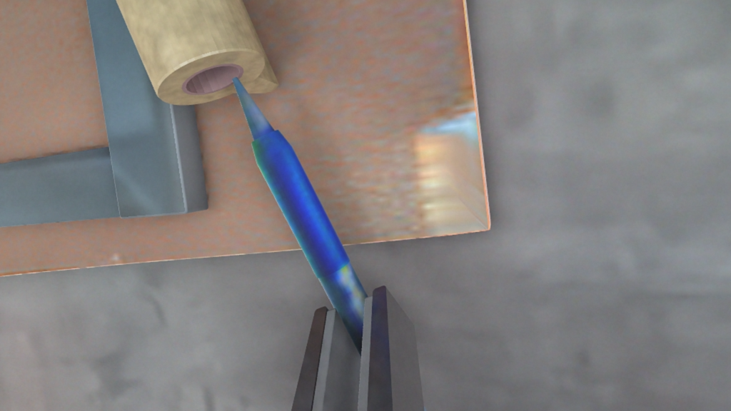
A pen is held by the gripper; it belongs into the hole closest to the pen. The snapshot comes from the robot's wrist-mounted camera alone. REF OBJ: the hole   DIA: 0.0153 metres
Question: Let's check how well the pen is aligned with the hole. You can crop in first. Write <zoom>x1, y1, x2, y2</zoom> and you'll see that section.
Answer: <zoom>150, 0, 340, 190</zoom>
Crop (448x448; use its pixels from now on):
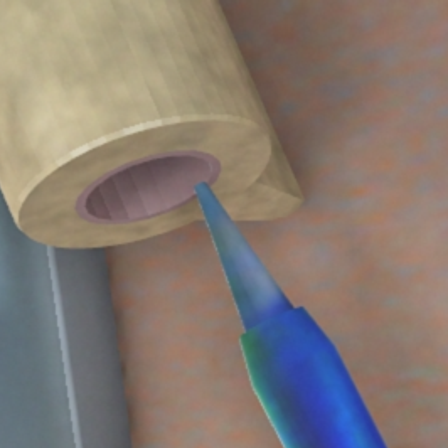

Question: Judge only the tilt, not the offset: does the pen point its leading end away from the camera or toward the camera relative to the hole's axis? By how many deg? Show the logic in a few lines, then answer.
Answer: If it were straight, the pen would be seen about 68° from end-on
It's seen about 76° from end-on
Its rear end leans 76 - 68 = 8° away from the camera, so its leading end points toward the camera
Answer: 8° toward

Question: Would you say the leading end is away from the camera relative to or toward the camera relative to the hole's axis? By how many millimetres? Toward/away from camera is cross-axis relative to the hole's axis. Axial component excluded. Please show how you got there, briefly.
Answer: Leading end at (199, 184), hole at (150, 189)
Gap along the axis ≈ 0.9 mm
Pushed straight in, it lands at (196, 178)
Its miss has a component of 5.4 px away from the camera
Scale that way ≈ 3.34 px/mm
Offset = 5.4 / 3.34 = 1.6 mm
Answer: 1.6 mm away

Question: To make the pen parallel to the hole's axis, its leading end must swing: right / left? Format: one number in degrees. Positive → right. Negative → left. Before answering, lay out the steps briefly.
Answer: Leading end at (199, 184)
30 mm back along its center line: (314, 405)
If it were straight, that would be at (297, 410)
The difference has a component of 18.7 px right
At about 8.2 px/mm, that's 18.7 / 8.2 = 2.3 mm
Its rear end leans asin(2.3 / 30) = 4° that way, so its leading end points left
Answer: 4

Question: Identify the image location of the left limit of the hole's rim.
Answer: (86, 211)

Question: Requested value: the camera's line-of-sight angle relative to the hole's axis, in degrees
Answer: 68

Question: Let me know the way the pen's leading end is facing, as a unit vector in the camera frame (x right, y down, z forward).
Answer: [-0.44, -0.89, -0.12]

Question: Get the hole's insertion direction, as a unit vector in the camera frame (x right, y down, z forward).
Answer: [-0.40, -0.92, 0.01]
